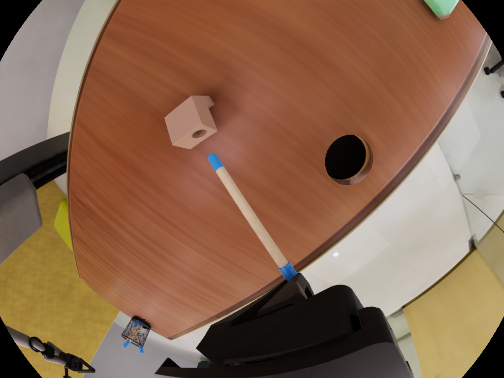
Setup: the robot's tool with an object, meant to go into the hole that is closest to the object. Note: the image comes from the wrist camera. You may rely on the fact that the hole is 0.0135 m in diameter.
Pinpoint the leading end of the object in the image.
[211, 155]
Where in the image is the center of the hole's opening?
[199, 134]
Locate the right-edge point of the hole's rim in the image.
[206, 131]
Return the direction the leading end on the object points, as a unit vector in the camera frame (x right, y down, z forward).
[-0.55, -0.81, 0.18]
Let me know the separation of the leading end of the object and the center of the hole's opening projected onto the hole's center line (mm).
23 mm
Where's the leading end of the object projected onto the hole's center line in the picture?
[208, 157]
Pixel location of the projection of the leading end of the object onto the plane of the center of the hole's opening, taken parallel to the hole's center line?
[202, 132]
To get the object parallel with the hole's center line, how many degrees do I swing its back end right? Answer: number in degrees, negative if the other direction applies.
-9.7
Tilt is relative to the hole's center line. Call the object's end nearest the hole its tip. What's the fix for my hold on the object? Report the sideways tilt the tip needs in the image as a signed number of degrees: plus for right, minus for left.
9.7°
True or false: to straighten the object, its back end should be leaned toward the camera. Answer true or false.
false
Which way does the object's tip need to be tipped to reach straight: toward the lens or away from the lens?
Toward the lens, by 5.9°.
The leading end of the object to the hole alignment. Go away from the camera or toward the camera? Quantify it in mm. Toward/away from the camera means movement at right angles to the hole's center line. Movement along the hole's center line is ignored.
away, 1 mm
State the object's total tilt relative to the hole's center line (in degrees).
11.4°
